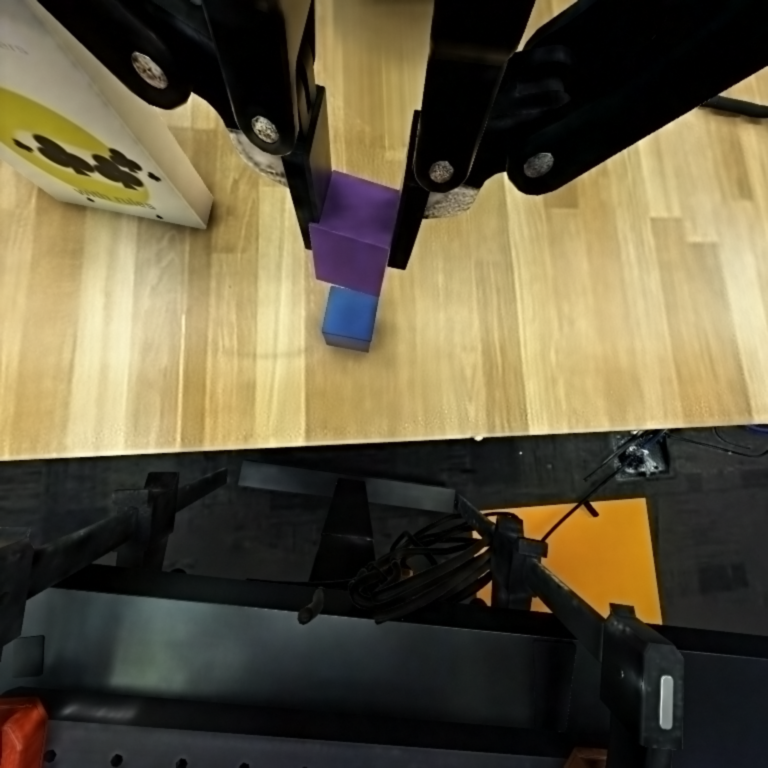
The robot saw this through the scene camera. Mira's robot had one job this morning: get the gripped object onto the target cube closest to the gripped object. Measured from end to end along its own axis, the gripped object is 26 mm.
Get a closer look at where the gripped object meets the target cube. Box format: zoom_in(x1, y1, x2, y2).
zoom_in(250, 200, 450, 400)
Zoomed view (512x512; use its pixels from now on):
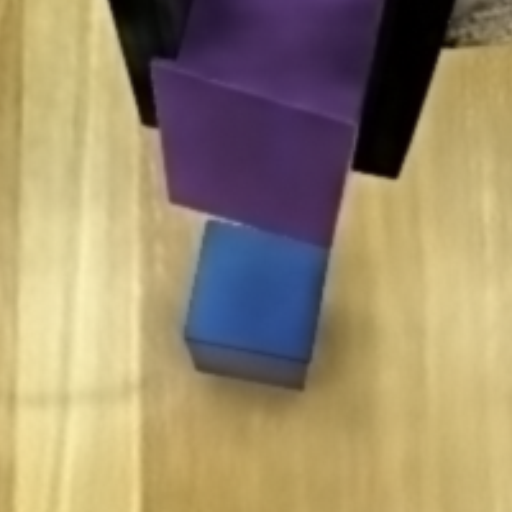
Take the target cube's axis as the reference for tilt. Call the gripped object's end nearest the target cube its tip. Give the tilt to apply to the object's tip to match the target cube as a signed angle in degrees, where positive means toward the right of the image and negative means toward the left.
+2°
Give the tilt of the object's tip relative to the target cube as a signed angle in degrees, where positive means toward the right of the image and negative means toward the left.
-2°
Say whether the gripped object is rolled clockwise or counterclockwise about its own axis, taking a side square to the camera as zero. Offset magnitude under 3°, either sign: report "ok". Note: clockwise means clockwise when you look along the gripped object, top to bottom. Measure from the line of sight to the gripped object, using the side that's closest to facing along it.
clockwise
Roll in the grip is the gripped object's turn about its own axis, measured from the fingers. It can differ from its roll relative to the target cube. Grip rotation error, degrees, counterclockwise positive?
-6°
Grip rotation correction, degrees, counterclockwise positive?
+6°
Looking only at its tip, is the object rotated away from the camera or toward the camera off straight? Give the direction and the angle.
Toward the camera, 12°
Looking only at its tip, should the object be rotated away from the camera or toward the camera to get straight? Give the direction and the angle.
Away from the camera, 12°
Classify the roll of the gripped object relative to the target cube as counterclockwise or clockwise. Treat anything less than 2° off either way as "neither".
clockwise
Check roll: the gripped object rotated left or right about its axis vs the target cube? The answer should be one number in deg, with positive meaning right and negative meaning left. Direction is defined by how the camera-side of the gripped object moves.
-6
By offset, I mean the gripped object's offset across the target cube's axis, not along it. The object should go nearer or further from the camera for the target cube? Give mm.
Nearer, 8.3 mm.
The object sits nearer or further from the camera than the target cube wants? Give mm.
Further, 8.3 mm.
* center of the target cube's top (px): (258, 289)
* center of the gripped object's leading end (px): (272, 163)
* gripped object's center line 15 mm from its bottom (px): (277, 86)
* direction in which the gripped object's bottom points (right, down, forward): [-0.14, 0.32, 0.94]
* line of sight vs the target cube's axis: 21°
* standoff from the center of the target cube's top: 32.5 mm
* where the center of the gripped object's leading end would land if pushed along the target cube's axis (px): (270, 250)
